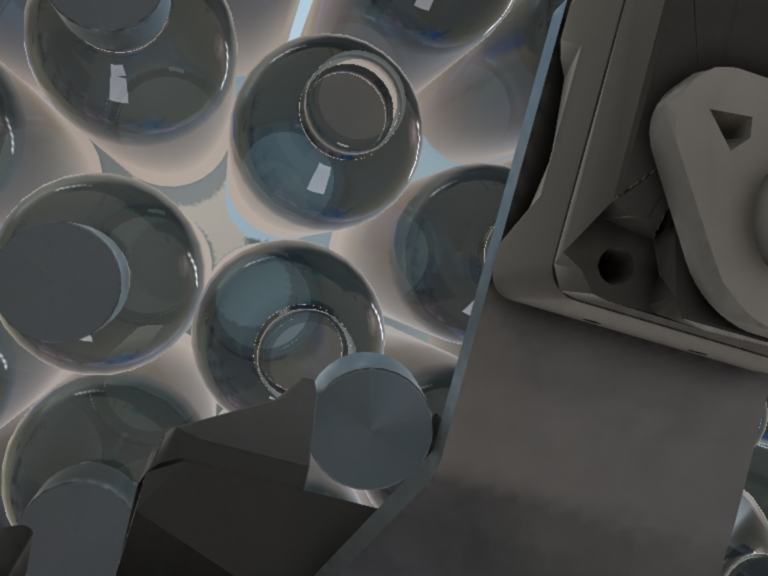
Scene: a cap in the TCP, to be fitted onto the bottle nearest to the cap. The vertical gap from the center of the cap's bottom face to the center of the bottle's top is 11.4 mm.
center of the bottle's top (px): [309, 361]
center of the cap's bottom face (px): [365, 408]
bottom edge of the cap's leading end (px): [364, 464]
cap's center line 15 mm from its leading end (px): [370, 427]
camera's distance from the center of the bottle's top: 19.8 cm
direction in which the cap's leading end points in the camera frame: [-0.10, -0.13, 0.99]
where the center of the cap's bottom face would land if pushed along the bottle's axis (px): [357, 399]
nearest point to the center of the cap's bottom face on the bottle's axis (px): [314, 368]
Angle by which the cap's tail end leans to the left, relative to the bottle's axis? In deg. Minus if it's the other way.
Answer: 6
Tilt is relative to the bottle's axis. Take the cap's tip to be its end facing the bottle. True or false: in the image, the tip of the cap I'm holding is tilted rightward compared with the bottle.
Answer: True
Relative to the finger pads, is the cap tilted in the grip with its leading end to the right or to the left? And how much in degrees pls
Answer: 0°
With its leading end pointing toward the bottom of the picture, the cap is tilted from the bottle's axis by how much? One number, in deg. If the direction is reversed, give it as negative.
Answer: -5
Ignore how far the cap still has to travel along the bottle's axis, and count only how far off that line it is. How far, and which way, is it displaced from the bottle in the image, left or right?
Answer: 12.1 mm right
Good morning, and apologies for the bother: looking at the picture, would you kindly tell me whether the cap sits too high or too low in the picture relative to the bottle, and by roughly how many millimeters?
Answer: Too low, by 10.1 mm
